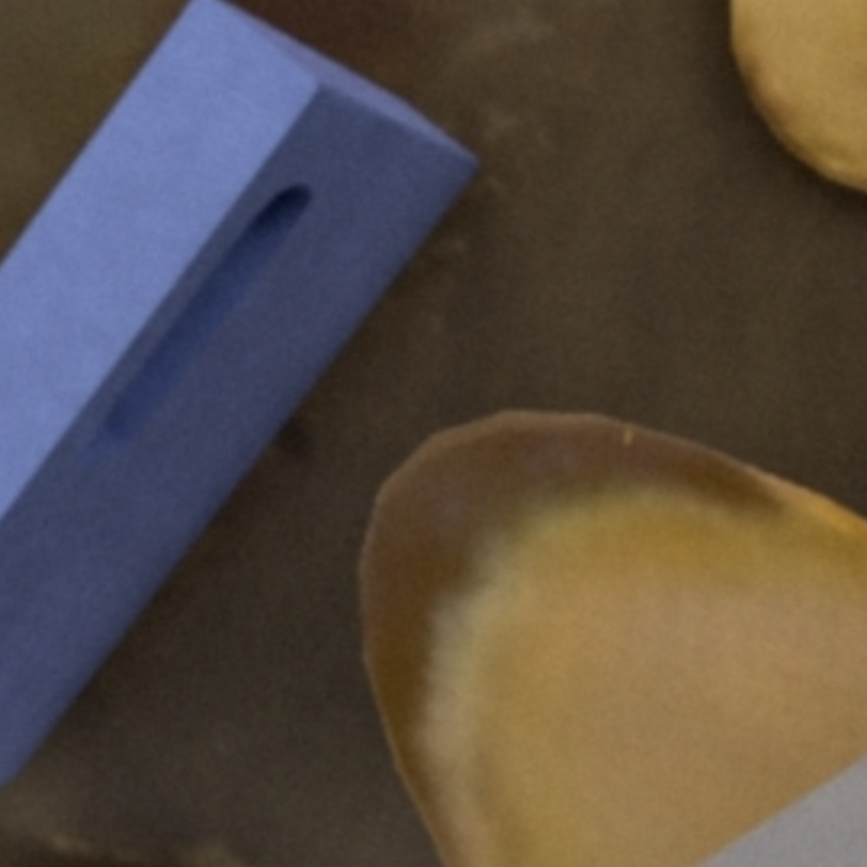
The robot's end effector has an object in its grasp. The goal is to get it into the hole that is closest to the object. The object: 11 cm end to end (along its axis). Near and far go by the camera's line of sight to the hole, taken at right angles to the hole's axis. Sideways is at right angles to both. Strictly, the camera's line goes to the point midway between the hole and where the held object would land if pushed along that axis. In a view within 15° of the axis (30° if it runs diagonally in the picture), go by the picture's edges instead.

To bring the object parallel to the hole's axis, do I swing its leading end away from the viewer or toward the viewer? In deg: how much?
4° away
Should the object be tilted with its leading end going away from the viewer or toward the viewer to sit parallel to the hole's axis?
away
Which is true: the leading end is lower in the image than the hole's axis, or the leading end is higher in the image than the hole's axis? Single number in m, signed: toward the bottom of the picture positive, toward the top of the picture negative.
-0.004
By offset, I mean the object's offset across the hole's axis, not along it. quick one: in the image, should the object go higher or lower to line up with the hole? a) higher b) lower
b
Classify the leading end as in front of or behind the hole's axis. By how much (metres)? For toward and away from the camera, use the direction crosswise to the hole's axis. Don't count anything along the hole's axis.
0.009 m in front
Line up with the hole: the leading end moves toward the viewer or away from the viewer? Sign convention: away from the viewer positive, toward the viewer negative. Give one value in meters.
0.009
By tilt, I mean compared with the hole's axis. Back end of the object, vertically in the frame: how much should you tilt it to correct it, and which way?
6°, up
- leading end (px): [408, 460]
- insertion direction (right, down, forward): [-0.77, -0.61, 0.18]
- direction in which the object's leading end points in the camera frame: [-0.70, -0.70, 0.13]
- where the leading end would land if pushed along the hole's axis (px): [201, 283]
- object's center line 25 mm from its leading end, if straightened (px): [576, 604]
